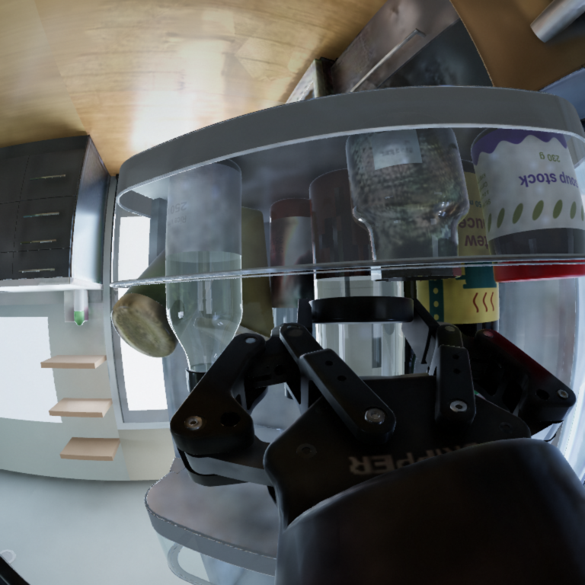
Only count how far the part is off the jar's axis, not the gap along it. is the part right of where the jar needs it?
no

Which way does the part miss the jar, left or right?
left

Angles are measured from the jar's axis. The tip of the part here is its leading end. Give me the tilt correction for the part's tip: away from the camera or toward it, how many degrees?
Toward the camera, 6°

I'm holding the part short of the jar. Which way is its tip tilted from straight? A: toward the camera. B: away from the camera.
B

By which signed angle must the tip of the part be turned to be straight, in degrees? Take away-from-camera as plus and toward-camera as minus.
-6°
